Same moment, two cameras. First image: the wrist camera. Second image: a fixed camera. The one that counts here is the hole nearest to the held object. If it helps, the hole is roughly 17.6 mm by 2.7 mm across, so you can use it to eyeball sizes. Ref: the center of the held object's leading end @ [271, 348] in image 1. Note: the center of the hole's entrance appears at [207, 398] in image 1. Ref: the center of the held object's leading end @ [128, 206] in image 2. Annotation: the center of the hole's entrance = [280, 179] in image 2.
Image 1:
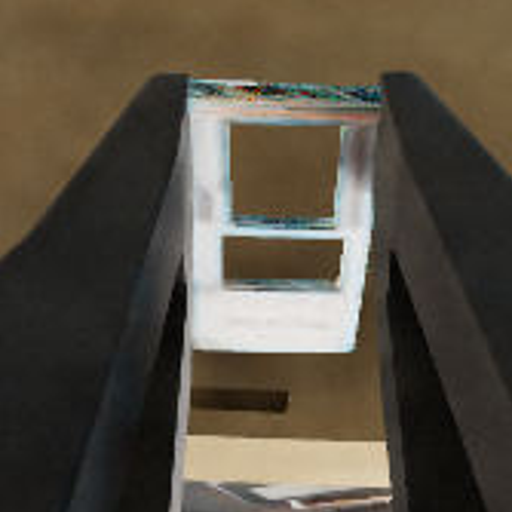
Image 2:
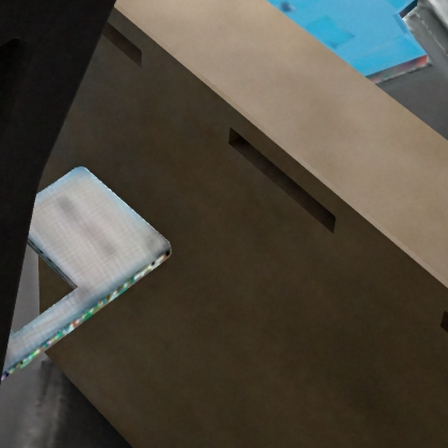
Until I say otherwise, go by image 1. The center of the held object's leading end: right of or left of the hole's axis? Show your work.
Leading end at [271, 348], hole at [207, 398]
Gap along the axis ≈ 16.5 mm
Pushed straight in, it lands at [265, 407]
Its miss has a component of 57.7 px right
Scale that way ≈ 9.23 px/mm
Offset = 57.7 / 9.23 = 6.3 mm
Answer: right
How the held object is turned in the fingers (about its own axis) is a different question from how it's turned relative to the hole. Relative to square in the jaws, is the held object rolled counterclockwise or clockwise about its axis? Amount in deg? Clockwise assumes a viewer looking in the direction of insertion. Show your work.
Across its leading end, its midline runs from [191, 344] to [351, 350]
Square in the fingers, that would run from [191, 346] to [351, 348]
So it's rolled about 1° clockwise
Answer: clockwise, 1°
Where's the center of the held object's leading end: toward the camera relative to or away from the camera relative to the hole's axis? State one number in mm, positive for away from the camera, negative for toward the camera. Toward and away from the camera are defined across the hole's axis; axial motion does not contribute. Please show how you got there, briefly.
Image 1: leading end at [271, 348], hole at [207, 398]
Image 2: leading end at [128, 206], hole at [280, 179]
Let g be the gap along the axis, d the offset away from image 1's camera, and s the offset to the right in image 1
s ≈ 6.3 mm
In image 1 it looks 5.2 mm out along the axis: 0.37 g + 0.93 d - 0.05 s = 5.2
In image 2 it looks 15.7 mm out along the axis: 0.86 g + 0.43 d + 0.29 s = 15.7
Solving: g = 16.4 mm, d = -0.6 mm
Answer: -0.6
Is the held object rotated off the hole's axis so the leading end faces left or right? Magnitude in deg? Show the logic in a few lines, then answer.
Leading end at [271, 348]
30 mm back along its center line: [288, 152]
If it were straight, that would be at [286, 202]
The difference has a component of 0.1 px right
At about 12.15 px/mm, that's 0.1 / 12.15 = 0.0 mm
Its back end leans asin(0.0 / 30) = 0° that way
Answer: 0°
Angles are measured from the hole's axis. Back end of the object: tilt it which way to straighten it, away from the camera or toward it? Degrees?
Toward the camera, 10°
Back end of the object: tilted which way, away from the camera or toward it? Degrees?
Away from the camera, 10°
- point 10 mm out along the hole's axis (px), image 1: [208, 363]
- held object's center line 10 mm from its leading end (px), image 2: [54, 257]
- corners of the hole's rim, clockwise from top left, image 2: [230, 126], [336, 217], [333, 233], [228, 143]
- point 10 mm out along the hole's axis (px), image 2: [211, 218]
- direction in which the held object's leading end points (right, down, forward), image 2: [0.78, -0.53, 0.33]
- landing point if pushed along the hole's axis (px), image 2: [244, 143]
